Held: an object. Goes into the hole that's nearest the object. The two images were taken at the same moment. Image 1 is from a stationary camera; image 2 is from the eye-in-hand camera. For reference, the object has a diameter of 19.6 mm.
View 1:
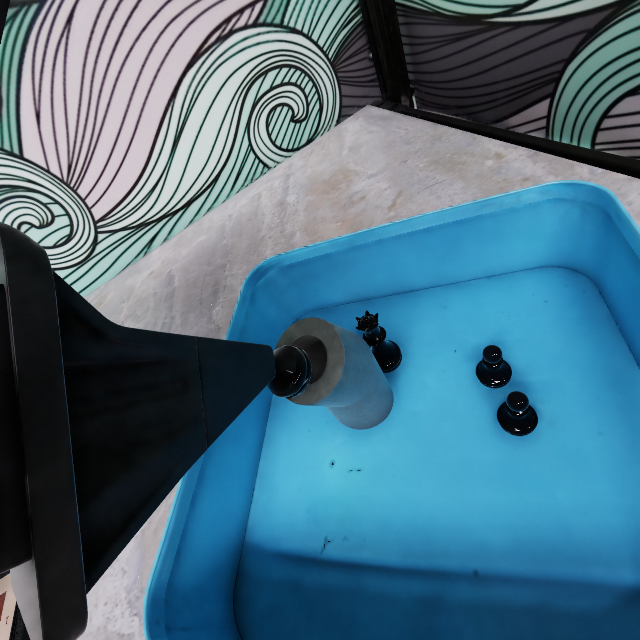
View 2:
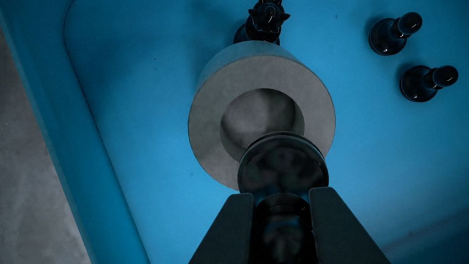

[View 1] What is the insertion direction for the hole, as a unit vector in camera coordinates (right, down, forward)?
[0.54, 0.23, 0.81]
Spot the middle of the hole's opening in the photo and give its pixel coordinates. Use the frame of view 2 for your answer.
(262, 129)
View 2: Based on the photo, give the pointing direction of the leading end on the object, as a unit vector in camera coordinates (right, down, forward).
[0.11, -0.34, 0.93]
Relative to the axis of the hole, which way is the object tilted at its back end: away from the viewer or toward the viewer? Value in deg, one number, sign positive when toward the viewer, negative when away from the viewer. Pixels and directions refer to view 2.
+3
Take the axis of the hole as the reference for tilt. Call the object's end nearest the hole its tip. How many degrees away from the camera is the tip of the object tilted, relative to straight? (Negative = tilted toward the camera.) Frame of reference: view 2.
3°
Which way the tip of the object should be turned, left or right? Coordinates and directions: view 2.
It should be turned to the left.
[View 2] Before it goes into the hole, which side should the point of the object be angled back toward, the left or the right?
It should be angled back toward the left.
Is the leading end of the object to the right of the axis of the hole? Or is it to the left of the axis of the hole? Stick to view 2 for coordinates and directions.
Right
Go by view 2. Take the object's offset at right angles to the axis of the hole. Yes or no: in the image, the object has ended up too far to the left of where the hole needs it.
No
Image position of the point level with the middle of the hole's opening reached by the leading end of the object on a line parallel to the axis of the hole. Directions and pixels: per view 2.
(275, 151)
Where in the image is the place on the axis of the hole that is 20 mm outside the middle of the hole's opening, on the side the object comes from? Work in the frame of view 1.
(274, 352)
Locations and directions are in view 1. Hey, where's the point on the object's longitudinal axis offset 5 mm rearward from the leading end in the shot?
(284, 370)
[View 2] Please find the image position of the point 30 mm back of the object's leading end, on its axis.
(285, 258)
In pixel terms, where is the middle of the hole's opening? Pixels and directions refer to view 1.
(305, 359)
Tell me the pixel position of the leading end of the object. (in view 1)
(293, 372)
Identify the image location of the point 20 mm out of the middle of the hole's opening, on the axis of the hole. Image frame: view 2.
(272, 165)
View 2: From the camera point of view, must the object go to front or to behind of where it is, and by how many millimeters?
To front, 6.7 mm
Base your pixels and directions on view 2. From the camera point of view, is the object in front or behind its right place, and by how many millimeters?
Behind, 6.7 mm
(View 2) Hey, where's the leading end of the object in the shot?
(281, 169)
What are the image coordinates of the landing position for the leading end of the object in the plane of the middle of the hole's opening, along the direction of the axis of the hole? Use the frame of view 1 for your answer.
(309, 375)
